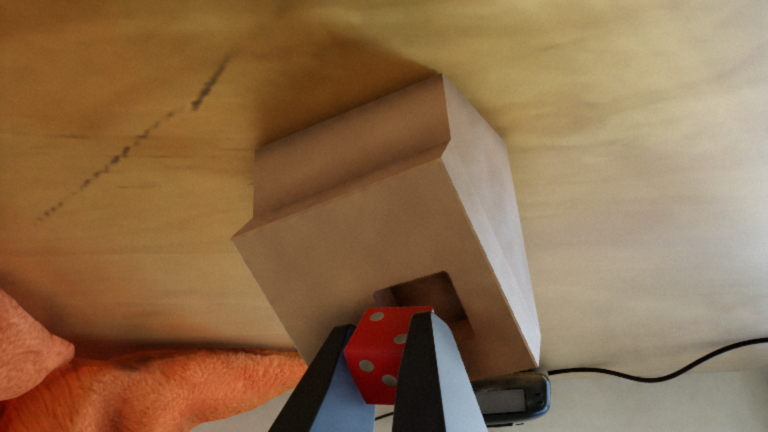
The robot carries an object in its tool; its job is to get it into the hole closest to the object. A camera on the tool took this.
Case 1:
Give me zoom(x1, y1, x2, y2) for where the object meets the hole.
zoom(300, 210, 510, 420)
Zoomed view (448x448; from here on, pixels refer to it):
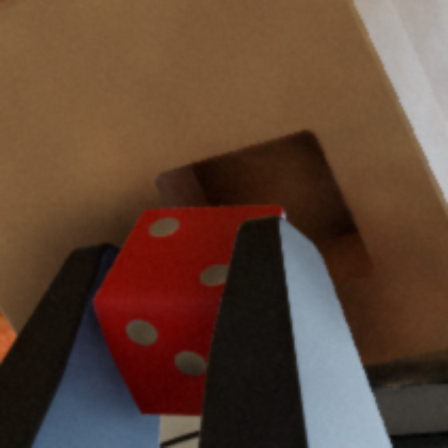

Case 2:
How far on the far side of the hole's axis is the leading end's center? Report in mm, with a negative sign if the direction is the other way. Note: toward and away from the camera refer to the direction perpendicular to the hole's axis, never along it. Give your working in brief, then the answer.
Leading end at [226, 261], hole at [263, 224]
Gap along the axis ≈ 2.4 mm
Pushed straight in, it lands at [231, 247]
Its miss has a component of 33.8 px to the far side
Scale that way ≈ 7.75 px/mm
Offset = 33.8 / 7.75 = 4.4 mm
So: +4.4

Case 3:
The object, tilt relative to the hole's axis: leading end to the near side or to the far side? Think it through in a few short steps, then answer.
If it were straight, the object would be seen about 39° from end-on
It's seen about 43° from end-on
Its tail end leans 43 - 39 = 4° to the far side, so its leading end points to the near side
So: near side

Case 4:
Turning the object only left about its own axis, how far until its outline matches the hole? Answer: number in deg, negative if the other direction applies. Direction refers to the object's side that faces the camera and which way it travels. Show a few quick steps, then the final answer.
Across its leading end, its midline runs from [156, 262] to [299, 260]
Matched to the hole, that would run from [162, 275] to [293, 246]
So it's rolled about 13° right
So: +13

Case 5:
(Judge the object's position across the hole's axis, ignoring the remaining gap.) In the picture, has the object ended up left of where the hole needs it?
Yes

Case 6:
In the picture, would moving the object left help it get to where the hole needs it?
No

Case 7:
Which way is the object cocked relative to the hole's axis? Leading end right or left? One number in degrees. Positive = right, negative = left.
+1

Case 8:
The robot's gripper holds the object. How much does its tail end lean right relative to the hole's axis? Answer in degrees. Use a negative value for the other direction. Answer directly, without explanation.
-1

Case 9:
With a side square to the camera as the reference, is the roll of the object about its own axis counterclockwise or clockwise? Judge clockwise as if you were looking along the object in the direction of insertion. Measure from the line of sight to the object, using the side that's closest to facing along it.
counterclockwise

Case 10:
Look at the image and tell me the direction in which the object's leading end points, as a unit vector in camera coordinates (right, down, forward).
[0.30, -0.47, 0.83]

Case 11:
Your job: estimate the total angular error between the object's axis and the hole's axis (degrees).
4 deg
